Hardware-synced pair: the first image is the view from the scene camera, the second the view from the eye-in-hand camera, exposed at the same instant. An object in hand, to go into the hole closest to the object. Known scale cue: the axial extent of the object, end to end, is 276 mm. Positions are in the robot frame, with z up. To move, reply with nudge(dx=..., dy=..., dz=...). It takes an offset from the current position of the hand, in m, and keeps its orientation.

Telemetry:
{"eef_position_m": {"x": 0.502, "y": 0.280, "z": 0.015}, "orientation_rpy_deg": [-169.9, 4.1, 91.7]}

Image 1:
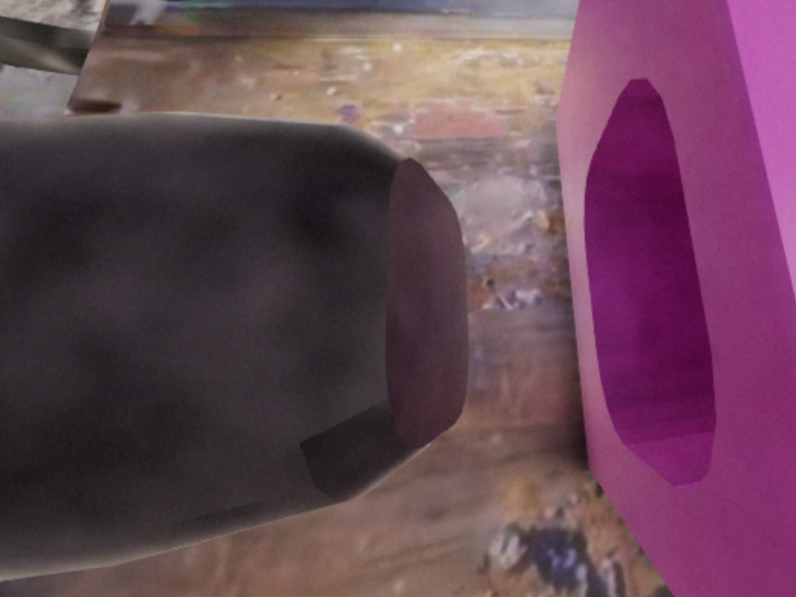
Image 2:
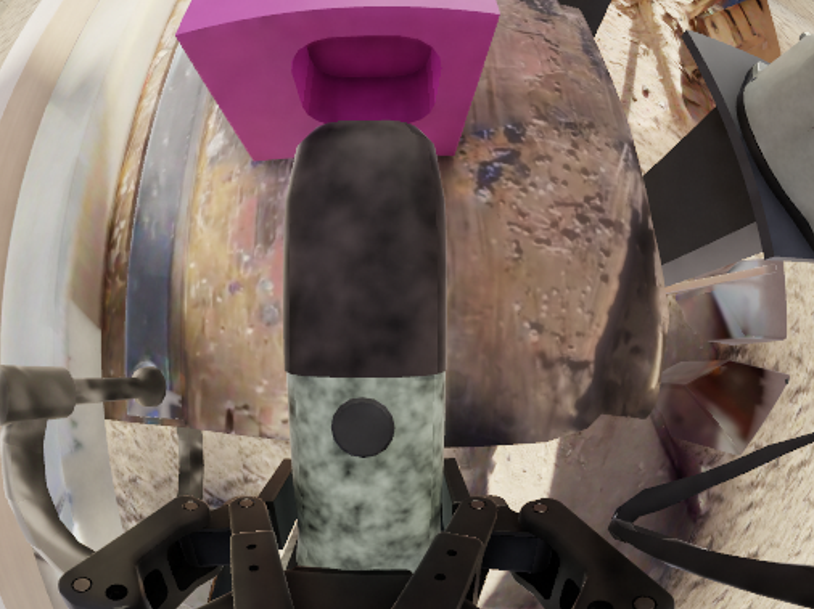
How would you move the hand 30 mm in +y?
nudge(dx=0.000, dy=0.030, dz=0.000)
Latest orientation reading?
[-169.9, 4.1, 91.7]
